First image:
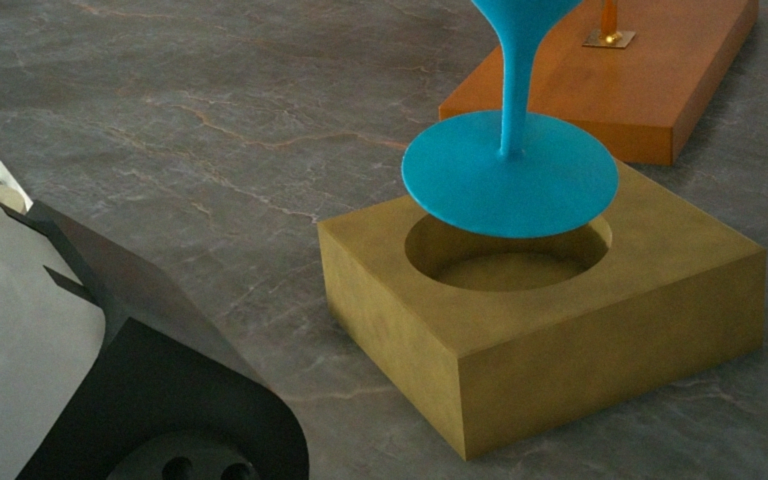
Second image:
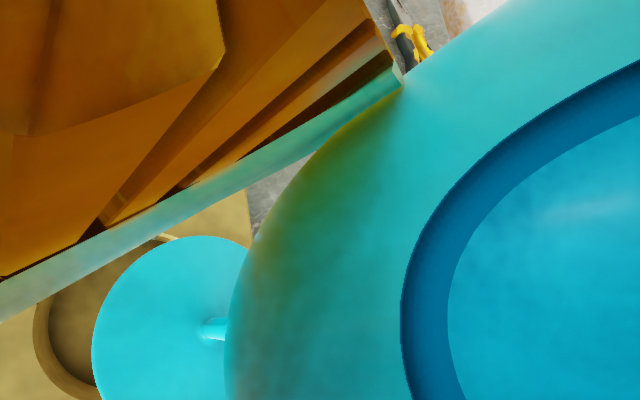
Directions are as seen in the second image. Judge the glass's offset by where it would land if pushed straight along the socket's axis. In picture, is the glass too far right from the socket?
Yes
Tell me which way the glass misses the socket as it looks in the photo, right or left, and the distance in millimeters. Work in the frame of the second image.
Right, 24.0 millimeters
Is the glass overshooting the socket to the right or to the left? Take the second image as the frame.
right
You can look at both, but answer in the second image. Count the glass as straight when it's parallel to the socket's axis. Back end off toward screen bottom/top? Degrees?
Toward screen top, 3°
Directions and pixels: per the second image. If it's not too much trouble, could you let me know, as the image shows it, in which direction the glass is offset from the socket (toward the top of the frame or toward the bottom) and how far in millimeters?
Toward the bottom of the frame, 5.0 mm
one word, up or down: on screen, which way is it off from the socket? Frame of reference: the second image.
down
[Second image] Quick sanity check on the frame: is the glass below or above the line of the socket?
Below
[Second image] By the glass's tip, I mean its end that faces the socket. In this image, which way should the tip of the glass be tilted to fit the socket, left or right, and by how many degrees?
Right, 11 degrees
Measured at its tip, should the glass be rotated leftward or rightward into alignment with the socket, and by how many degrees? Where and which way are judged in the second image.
Rightward, 11°
